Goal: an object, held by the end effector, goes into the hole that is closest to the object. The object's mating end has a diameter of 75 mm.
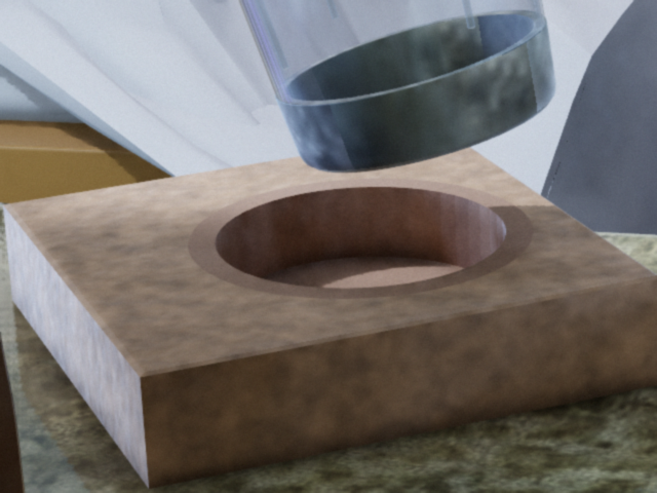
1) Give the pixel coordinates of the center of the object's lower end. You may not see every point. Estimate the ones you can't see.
(430, 128)
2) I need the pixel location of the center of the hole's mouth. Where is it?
(360, 234)
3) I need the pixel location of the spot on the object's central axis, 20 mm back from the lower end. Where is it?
(410, 58)
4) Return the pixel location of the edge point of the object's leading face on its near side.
(431, 161)
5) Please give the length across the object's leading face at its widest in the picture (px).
259
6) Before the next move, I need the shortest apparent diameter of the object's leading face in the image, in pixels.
61
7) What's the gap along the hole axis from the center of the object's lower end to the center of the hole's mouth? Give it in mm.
30.6 mm
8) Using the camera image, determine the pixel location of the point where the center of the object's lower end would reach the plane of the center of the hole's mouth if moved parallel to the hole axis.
(433, 235)
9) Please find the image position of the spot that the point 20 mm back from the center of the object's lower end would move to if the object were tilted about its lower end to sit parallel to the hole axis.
(427, 57)
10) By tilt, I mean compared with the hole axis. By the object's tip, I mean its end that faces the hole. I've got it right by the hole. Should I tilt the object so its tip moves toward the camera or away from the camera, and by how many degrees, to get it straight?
Tip away from the camera, 4°
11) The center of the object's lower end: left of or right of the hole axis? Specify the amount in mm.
20.1 mm right
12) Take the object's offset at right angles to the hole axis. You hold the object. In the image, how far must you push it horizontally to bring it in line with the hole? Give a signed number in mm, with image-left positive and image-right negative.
+20.1 mm
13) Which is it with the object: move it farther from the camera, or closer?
Move it farther from the camera, 3.3 mm.
